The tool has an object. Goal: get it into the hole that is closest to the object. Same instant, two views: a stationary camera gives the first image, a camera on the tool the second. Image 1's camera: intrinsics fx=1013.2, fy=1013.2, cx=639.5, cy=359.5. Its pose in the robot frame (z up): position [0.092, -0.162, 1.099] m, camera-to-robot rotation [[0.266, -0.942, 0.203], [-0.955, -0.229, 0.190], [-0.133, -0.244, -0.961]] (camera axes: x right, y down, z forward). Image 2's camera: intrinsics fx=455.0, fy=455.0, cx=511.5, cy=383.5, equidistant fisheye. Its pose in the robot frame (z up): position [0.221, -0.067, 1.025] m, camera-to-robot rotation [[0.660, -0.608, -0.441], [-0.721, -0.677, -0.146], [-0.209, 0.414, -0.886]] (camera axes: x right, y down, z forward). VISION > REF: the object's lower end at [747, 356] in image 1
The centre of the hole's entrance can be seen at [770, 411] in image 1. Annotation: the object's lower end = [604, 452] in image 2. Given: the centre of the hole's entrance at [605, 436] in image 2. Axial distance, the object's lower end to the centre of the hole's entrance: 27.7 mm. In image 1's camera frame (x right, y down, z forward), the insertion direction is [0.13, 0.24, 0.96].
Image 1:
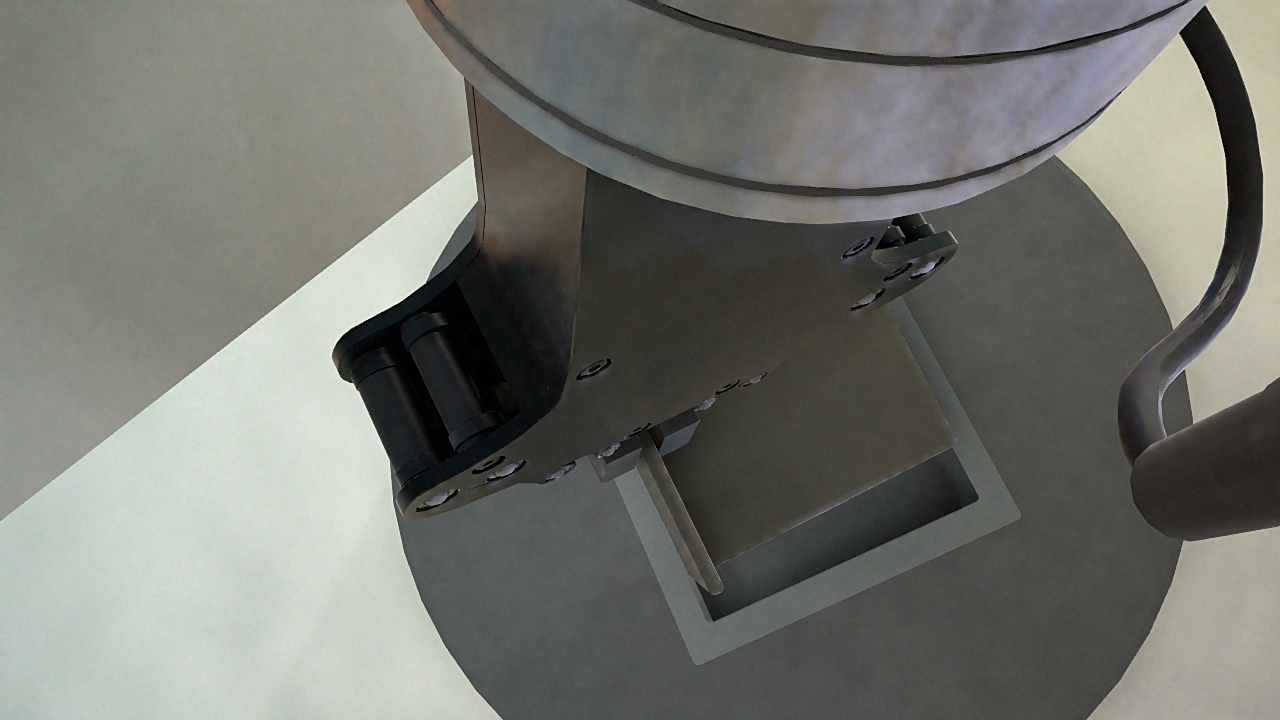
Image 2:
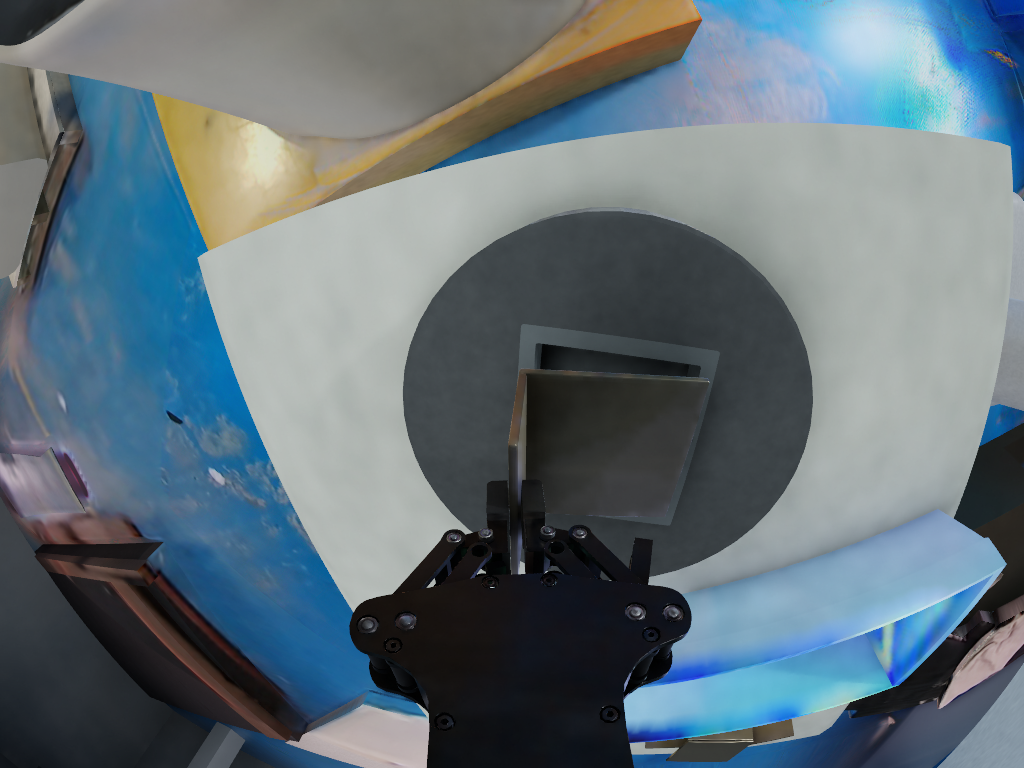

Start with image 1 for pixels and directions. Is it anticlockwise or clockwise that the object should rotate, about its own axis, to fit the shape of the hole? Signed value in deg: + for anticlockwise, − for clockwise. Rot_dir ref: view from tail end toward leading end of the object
-2.1
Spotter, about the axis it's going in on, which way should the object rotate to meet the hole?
Clockwise
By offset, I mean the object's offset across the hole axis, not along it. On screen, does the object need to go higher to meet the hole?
No
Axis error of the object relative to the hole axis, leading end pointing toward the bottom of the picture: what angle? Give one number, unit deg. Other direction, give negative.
-7.2
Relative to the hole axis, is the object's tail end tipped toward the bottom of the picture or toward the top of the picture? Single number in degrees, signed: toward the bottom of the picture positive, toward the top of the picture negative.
7.2
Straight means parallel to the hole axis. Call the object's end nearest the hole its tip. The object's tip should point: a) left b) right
b
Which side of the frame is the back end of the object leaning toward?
Right
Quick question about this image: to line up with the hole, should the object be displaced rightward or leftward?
It should be displaced rightward.
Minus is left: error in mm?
-4.7 mm
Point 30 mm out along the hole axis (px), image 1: [768, 385]
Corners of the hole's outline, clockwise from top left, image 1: [578, 330], [827, 215], [980, 499], [707, 624]
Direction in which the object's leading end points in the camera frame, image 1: [-0.05, 0.12, 0.99]
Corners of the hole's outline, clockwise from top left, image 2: [535, 342], [701, 366], [661, 513], [523, 492]
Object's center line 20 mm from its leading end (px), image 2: [606, 488]
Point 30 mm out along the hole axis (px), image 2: [603, 473]
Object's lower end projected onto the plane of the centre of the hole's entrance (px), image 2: [606, 419]
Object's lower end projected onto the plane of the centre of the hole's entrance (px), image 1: [750, 382]
